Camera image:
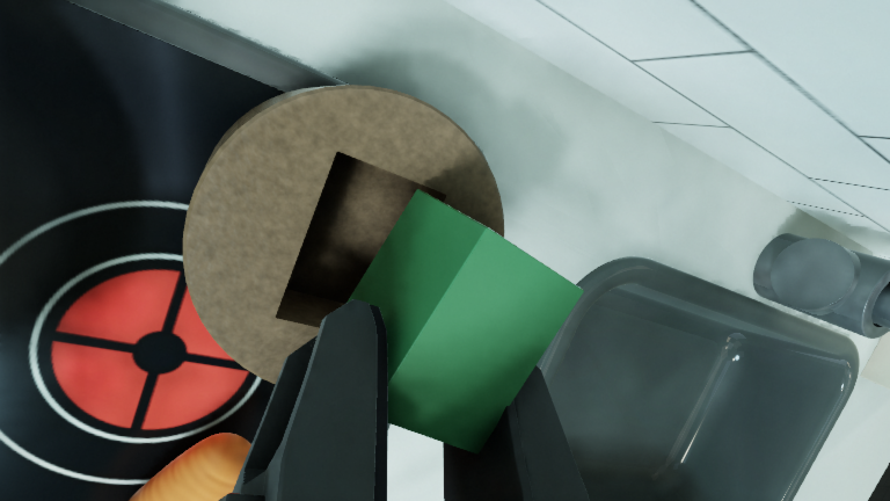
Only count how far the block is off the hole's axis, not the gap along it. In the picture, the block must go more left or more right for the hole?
More left
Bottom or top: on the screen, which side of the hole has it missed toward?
bottom
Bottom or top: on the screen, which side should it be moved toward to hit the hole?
top
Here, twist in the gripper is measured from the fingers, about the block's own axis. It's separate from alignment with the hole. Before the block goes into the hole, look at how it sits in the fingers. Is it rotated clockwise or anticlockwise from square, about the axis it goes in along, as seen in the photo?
It's rotated clockwise from square.
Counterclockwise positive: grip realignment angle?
+9°
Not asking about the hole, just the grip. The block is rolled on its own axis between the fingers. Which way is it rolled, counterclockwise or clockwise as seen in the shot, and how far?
Clockwise, 9°
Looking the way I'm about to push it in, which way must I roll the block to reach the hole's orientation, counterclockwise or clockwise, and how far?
Counterclockwise, 11°.
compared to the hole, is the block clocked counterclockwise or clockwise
clockwise
